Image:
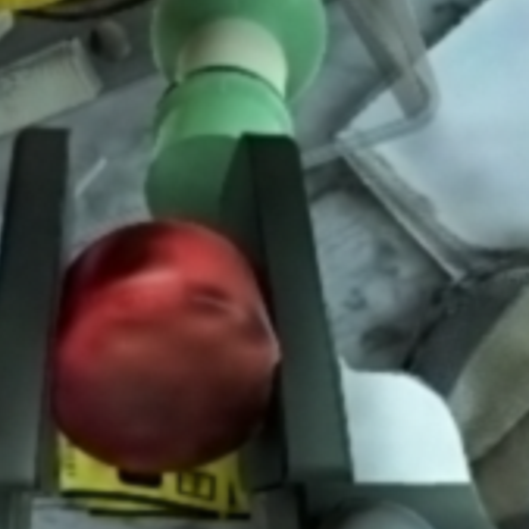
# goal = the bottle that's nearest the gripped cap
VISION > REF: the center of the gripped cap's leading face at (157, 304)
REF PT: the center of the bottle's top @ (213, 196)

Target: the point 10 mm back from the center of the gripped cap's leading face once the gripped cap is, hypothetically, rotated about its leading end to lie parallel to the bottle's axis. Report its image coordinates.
(143, 371)
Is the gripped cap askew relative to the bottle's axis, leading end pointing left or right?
left
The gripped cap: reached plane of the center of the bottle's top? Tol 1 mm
no
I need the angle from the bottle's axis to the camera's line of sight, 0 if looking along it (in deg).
31°
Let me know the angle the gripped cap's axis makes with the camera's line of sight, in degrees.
40°
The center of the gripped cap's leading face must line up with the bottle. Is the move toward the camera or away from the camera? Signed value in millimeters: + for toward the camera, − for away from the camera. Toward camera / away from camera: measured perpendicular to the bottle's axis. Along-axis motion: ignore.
0.7
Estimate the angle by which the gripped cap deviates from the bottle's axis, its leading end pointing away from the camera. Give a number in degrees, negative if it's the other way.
2
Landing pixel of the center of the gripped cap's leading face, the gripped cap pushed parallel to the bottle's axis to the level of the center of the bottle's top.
(182, 194)
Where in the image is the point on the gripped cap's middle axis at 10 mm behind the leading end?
(161, 370)
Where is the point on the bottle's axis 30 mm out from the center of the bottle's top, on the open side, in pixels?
(195, 340)
